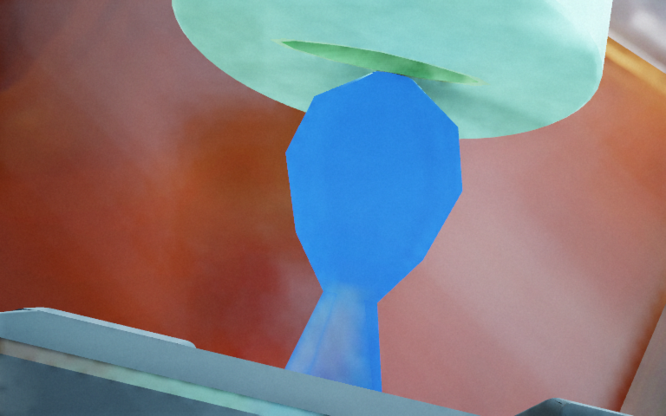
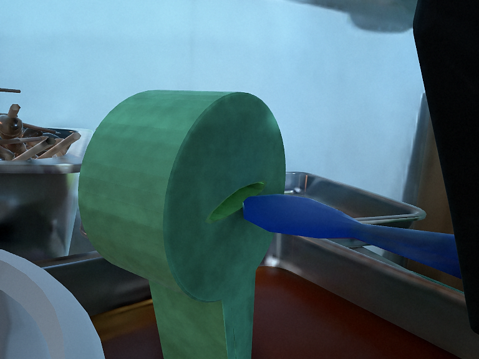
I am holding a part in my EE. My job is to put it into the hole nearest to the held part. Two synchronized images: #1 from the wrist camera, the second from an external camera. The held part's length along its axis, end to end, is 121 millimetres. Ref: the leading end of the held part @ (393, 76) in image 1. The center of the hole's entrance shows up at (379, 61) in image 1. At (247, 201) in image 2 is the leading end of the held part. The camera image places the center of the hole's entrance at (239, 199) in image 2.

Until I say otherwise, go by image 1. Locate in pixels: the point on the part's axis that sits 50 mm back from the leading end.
(338, 334)
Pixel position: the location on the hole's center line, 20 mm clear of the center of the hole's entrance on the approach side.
(358, 160)
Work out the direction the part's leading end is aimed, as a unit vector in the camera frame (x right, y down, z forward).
[0.21, -0.96, 0.19]
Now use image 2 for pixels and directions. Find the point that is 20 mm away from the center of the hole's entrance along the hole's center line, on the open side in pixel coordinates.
(286, 209)
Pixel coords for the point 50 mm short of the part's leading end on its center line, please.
(380, 235)
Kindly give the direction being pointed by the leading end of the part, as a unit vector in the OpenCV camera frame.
[-0.83, -0.19, 0.52]
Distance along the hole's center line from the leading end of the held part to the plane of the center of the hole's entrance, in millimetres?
1.7 mm
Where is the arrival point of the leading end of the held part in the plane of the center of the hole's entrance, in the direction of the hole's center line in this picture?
(244, 200)
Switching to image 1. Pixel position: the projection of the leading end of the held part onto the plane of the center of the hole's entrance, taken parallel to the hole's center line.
(395, 68)
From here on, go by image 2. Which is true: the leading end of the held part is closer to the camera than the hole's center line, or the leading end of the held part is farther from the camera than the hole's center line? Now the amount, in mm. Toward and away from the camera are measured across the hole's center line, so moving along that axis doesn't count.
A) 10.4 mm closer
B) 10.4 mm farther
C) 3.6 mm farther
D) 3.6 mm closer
C
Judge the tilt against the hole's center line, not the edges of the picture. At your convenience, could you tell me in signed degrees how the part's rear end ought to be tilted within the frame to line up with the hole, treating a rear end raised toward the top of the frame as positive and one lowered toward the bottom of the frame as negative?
+2.1°
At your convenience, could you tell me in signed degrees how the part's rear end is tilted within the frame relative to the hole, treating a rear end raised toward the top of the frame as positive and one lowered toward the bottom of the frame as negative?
-2.1°
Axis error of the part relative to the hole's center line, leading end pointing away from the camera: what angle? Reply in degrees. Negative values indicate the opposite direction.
-0.7
